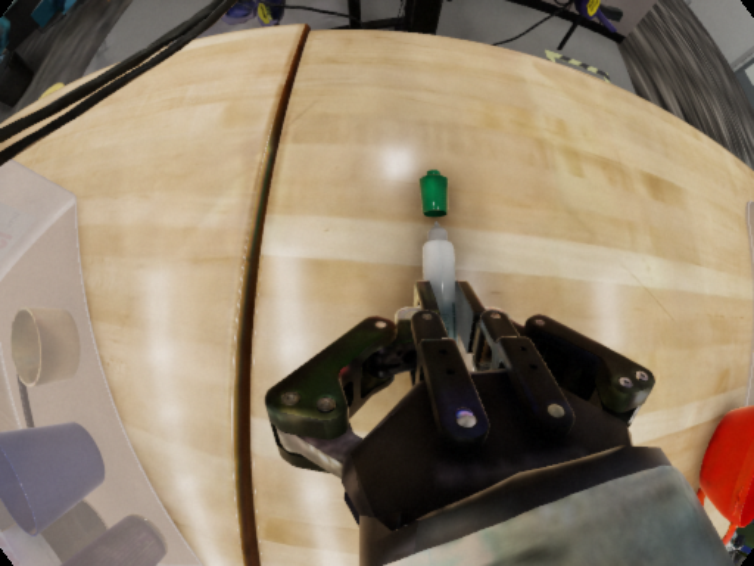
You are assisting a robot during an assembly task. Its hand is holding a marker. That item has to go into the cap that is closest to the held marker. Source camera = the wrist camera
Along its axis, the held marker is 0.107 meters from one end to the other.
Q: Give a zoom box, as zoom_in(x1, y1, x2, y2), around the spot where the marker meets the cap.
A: zoom_in(350, 190, 500, 340)
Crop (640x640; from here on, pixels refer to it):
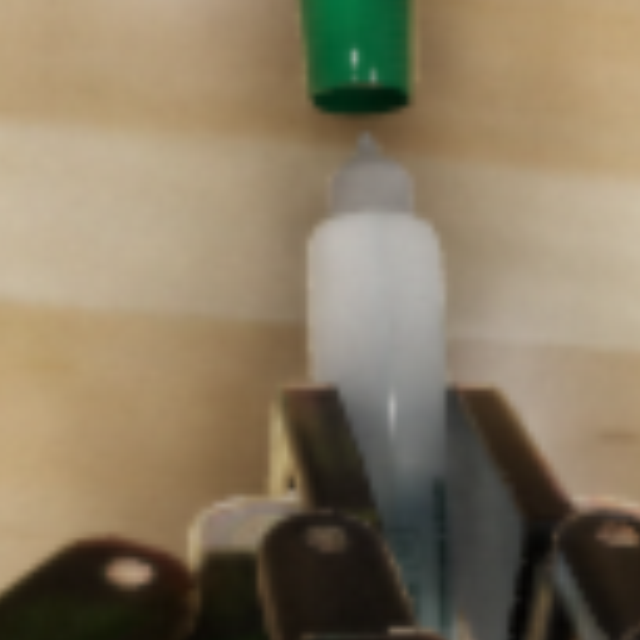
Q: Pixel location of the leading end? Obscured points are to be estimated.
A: x=365, y=133
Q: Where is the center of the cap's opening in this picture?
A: x=360, y=100
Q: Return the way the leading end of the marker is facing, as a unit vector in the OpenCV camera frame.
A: [0.01, -0.96, 0.29]
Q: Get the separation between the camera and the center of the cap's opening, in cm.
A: 19.1 cm
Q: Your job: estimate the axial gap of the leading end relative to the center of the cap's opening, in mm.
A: 5.7 mm
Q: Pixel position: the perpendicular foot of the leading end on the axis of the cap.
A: x=361, y=138
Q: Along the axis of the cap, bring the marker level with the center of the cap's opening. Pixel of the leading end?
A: x=363, y=94
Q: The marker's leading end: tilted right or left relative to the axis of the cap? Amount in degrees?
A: left, 2.0°
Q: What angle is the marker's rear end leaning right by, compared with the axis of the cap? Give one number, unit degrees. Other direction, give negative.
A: 2.0
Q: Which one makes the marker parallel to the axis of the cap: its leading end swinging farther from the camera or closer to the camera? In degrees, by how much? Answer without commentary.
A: closer, 11.2°
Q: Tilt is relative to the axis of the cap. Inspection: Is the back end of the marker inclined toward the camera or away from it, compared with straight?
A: The back end is inclined 11.2° toward the camera.
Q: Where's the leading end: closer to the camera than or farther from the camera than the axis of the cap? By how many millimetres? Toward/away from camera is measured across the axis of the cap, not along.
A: Can't tell exactly from this view: probably between 4.0 mm closer and 8.0 mm farther. A closer look or another angle would help.
